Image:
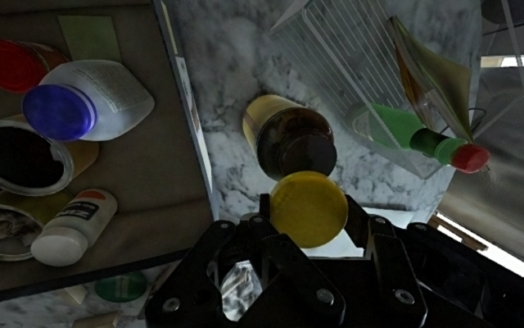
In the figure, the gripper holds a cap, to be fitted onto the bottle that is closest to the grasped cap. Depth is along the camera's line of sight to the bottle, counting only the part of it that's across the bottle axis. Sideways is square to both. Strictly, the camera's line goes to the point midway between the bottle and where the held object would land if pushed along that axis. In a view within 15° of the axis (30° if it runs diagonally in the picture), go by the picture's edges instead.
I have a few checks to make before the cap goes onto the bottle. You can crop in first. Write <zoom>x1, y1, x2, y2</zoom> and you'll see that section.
<zoom>200, 90, 370, 260</zoom>
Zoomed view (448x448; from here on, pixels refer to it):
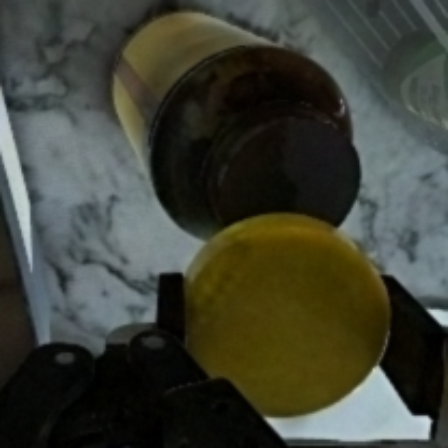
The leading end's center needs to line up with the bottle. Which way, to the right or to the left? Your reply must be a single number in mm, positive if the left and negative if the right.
-26
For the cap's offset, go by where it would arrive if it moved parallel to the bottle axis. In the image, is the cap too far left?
Yes
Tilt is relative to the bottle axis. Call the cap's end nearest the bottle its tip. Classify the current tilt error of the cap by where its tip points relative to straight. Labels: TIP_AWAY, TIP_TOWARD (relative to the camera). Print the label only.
TIP_AWAY
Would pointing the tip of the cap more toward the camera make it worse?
No
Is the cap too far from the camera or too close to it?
Too far from the camera, by 6 mm.
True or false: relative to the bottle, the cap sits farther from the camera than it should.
True
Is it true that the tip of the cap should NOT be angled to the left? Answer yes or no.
no
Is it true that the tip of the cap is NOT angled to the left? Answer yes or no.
yes
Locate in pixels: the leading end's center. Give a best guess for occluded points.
x=275, y=305
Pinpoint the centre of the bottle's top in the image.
x=292, y=192
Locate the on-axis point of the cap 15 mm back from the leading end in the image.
x=284, y=332
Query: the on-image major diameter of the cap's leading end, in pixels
197 px
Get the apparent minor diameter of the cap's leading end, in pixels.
174 px
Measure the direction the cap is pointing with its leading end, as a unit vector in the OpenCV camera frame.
[0.03, -0.28, 0.96]
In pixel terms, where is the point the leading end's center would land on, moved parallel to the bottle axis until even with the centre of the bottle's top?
x=240, y=252
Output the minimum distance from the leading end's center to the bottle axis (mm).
27 mm
